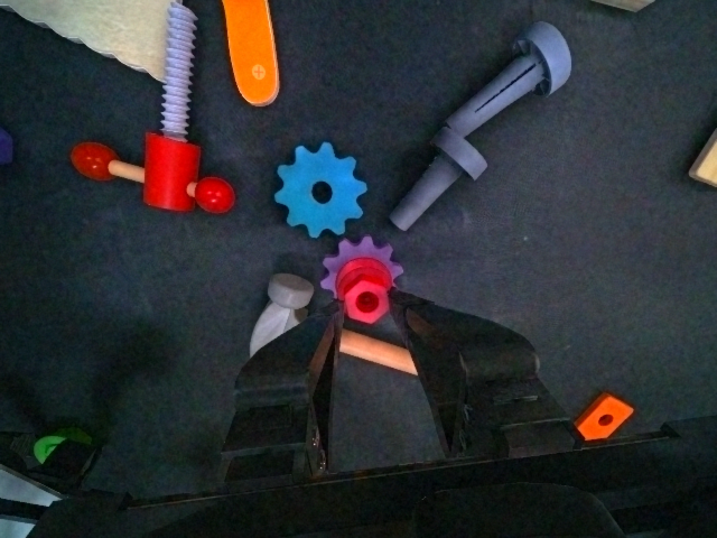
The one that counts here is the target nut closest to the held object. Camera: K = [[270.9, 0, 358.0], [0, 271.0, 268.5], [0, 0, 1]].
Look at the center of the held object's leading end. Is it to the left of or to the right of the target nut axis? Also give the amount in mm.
right, 0.1 mm
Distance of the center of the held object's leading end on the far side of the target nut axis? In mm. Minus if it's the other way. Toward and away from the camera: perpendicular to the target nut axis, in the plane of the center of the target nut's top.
5.2
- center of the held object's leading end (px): [365, 293]
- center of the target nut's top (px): [364, 285]
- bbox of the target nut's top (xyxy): [335, 257, 393, 312]
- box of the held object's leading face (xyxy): [337, 266, 393, 319]
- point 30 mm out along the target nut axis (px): [367, 306]
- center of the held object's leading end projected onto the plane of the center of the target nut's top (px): [365, 293]
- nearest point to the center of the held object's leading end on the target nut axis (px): [364, 285]
